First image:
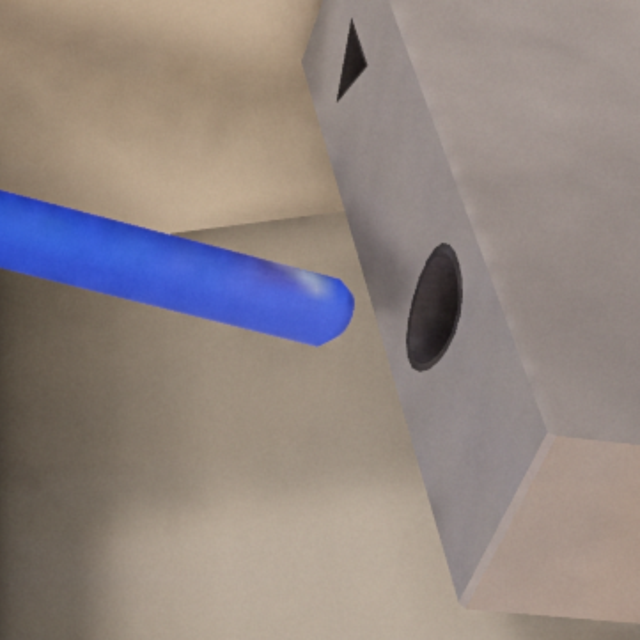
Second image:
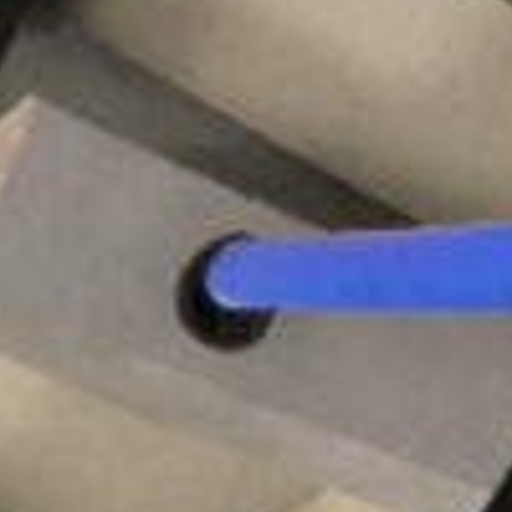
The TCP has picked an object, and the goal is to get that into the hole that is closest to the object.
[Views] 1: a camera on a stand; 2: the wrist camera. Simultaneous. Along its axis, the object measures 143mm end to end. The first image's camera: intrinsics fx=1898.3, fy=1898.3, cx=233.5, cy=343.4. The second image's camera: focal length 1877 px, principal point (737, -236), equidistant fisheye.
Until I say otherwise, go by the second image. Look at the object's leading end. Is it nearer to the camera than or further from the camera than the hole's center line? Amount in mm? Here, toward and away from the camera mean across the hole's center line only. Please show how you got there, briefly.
The second image: leading end at (227, 273), hole at (229, 289)
The first image: leading end at (347, 318), hole at (433, 312)
Let g be the gap along the axis, d the offset away from the second image's camera, and s the offset downward in the second image
s ≈ -1.7 mm
In the second image it looks 0.3 mm out along the axis: 0.38 g + 0.93 d + 0.01 s = 0.3
In the first image it looks 8.1 mm out along the axis: 0.93 g + 0.38 d + 0.01 s = 8.1
Solving: g = 10.3 mm, d = -3.9 mm
=> Nearer, 3.9 mm
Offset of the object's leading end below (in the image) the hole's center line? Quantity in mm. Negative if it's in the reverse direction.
-1.7
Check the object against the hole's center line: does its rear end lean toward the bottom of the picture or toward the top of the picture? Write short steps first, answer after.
Leading end at (227, 273)
50 mm back along its center line: (452, 268)
If it were straight, that would be at (440, 199)
The difference has a component of 69.1 px toward the bottom of the picture
At about 11.93 px/mm, that's 69.1 / 11.93 = 5.8 mm
Its rear end leans asin(5.8 / 50) = 7° that way, so its leading end points toward the top of the picture
=> Down
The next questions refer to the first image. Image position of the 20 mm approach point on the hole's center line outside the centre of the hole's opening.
(241, 288)
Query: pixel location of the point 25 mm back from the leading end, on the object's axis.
(100, 255)
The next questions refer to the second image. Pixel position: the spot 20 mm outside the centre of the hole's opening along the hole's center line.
(298, 267)
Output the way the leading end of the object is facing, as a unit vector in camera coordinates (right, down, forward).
[-0.61, 0.24, 0.76]
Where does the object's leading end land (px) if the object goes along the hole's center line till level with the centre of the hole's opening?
(195, 284)
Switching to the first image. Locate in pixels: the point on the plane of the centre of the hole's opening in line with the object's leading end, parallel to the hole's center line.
(445, 331)
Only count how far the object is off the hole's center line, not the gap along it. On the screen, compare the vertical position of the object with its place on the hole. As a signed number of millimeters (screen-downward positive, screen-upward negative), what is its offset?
+1.6 mm
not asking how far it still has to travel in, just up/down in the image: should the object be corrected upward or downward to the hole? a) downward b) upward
b
